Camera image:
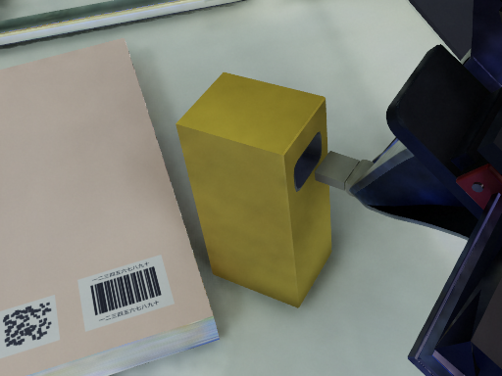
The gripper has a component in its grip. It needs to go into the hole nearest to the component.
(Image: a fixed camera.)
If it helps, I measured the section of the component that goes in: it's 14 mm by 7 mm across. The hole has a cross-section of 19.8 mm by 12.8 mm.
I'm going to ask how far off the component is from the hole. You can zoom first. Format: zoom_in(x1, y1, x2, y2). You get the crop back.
zoom_in(270, 120, 370, 220)
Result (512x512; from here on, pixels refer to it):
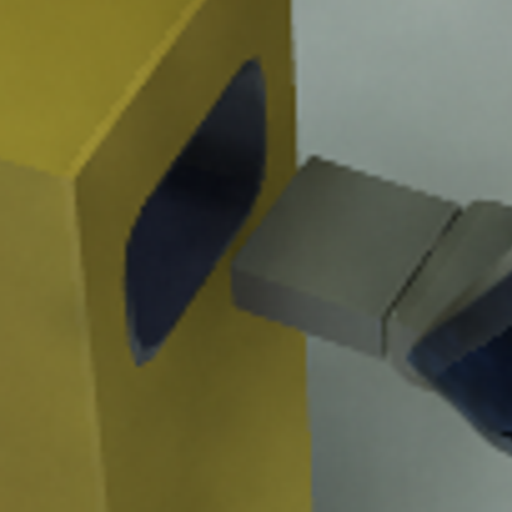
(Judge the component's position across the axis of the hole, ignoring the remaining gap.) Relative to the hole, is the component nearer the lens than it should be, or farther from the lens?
Farther
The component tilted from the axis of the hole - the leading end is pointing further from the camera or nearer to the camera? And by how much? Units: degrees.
Further, 3°
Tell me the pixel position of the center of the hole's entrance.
(198, 210)
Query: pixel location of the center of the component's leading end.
(270, 229)
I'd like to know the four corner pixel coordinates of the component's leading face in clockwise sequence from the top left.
(309, 150), (313, 196), (231, 309), (225, 264)
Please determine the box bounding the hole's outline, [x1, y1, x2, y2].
[126, 51, 263, 371]
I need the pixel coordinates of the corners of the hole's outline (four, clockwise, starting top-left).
(256, 51), (263, 188), (138, 371), (126, 235)
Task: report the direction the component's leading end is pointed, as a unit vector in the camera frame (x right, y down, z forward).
[-0.83, -0.32, 0.46]
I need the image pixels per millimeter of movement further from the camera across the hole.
5.1
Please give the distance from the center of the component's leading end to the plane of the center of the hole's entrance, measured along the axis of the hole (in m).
0.0025 m
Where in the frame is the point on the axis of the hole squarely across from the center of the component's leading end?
(231, 220)
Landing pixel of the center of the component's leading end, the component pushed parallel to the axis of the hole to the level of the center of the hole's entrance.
(237, 220)
